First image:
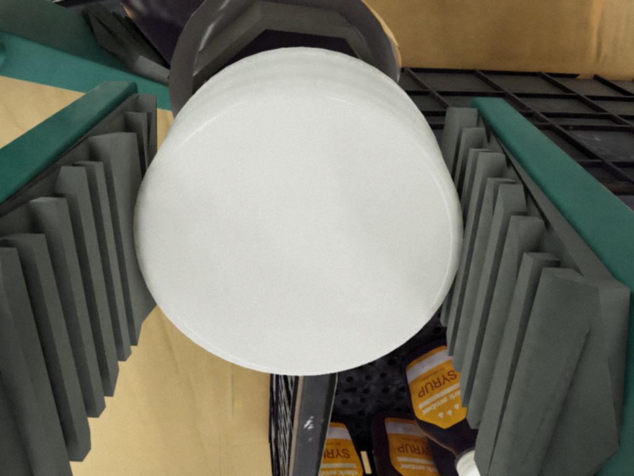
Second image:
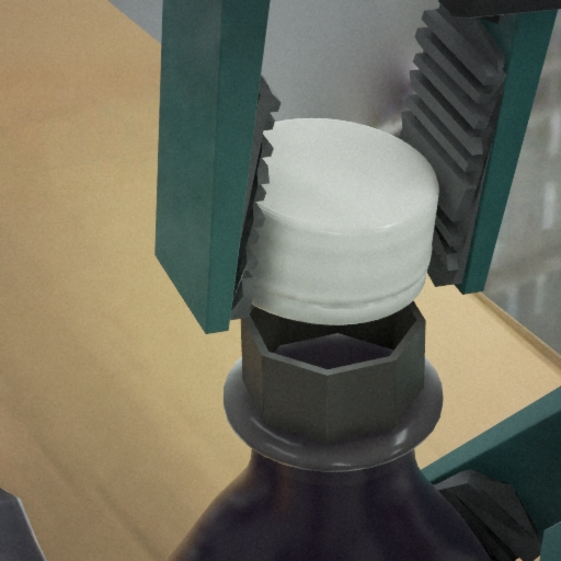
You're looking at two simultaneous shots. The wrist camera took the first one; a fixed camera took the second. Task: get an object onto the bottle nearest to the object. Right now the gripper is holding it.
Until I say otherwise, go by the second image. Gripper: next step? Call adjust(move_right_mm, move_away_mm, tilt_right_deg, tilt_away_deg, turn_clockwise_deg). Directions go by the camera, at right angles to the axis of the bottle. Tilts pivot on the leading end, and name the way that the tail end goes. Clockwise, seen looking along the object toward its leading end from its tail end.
adjust(2.4, -4.7, -6, -3, 0)
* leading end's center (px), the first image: [302, 184]
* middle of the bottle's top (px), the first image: [296, 129]
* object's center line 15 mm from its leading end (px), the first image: [299, 238]
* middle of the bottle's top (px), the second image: [332, 316]
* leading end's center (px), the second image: [319, 263]
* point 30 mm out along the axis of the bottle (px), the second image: [334, 171]
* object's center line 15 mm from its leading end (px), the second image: [329, 189]
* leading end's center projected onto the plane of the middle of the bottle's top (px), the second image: [318, 299]
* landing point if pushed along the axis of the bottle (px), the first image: [297, 163]
